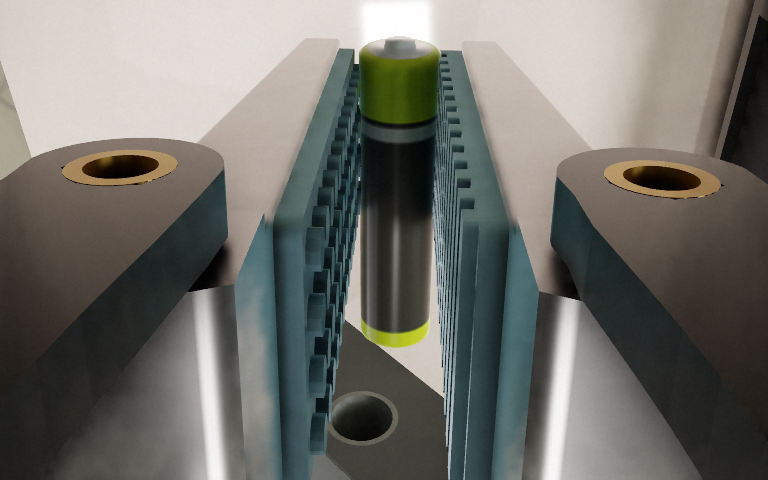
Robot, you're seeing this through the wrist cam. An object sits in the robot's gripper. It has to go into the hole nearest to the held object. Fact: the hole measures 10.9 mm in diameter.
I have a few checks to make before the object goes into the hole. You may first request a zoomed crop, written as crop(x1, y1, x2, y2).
crop(150, 30, 600, 480)
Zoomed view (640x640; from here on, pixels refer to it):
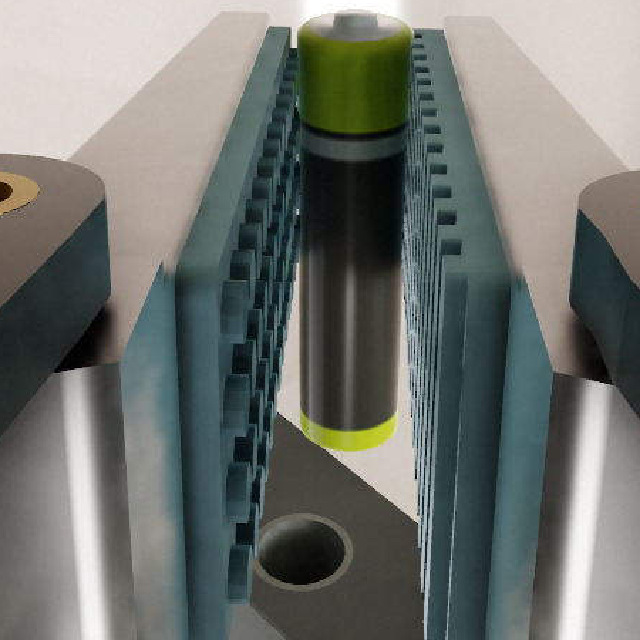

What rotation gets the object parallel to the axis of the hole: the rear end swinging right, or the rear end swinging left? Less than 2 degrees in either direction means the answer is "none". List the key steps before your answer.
Leading end at [348, 426]
30 mm back along its center line: [352, 165]
If it were straight, that would be at [350, 176]
The difference has a component of 3.4 px right
At about 10.87 px/mm, that's 3.4 / 10.87 = 0.3 mm
Its rear end leans asin(0.3 / 30) = 1° that way, so its leading end points left
Final answer: none

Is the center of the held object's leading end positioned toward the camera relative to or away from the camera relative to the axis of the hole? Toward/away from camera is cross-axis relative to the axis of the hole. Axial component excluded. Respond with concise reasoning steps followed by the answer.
Leading end at [348, 426], hole at [301, 550]
Gap along the axis ≈ 28.7 mm
Pushed straight in, it lands at [347, 609]
Its miss has a component of 59.3 px toward the camera
Scale that way ≈ 6.26 px/mm
Offset = 59.3 / 6.26 = 9.5 mm
Final answer: toward

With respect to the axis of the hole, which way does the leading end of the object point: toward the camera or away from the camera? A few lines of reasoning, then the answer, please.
Leading end at [348, 426]
30 mm back along its center line: [352, 165]
If it were straight, that would be at [350, 176]
The difference has a component of 12.4 px away from the camera
At about 5.35 px/mm, that's 12.4 / 5.35 = 2.3 mm
Its rear end leans asin(2.3 / 30) = 4° that way, so its leading end points toward the camera
Final answer: toward

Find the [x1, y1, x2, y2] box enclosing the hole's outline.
[257, 519, 344, 584]

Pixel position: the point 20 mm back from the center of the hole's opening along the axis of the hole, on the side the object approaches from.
[298, 429]

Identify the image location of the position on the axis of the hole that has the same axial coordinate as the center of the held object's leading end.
[296, 370]
